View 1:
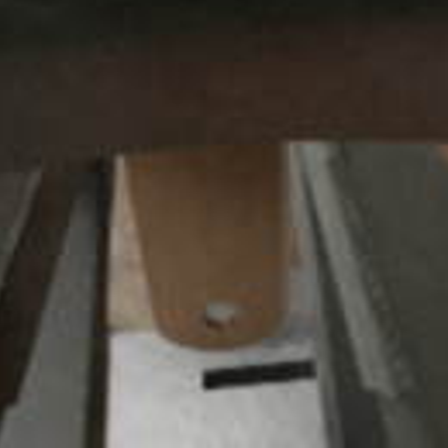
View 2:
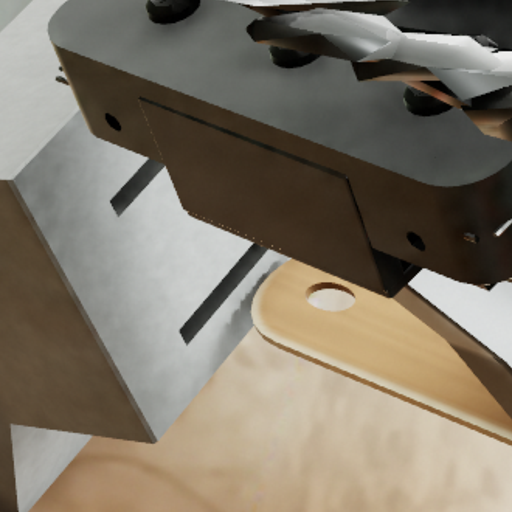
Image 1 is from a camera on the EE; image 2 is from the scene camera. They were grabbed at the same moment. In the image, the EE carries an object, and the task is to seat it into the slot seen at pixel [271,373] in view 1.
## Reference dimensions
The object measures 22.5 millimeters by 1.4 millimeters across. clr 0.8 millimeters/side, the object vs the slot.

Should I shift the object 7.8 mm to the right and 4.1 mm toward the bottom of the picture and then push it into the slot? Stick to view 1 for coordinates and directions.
Not yet. Tilt the object's tail end 10° to the left and 7° toward the bottom of the picture, pivoting on its leading end. Then make that move, and push it straight in.
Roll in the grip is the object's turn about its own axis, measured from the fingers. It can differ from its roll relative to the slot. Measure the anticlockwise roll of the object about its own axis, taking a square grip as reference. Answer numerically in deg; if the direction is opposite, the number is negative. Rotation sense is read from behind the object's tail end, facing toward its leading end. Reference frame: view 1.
0
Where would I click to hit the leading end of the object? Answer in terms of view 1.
(224, 347)
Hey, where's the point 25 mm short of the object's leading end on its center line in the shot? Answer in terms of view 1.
(217, 276)
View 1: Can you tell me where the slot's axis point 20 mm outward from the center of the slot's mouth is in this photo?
(247, 336)
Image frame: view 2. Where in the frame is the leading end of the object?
(272, 276)
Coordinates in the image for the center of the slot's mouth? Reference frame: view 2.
(226, 286)
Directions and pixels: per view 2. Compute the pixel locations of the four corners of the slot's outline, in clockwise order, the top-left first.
(265, 228), (273, 244), (186, 346), (178, 330)
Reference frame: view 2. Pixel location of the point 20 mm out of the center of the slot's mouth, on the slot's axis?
(328, 295)
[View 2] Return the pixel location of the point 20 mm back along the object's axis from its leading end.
(364, 312)
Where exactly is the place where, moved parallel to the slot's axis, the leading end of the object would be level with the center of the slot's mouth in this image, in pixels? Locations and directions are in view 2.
(264, 276)
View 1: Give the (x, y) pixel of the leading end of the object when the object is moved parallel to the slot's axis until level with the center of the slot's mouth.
(226, 350)
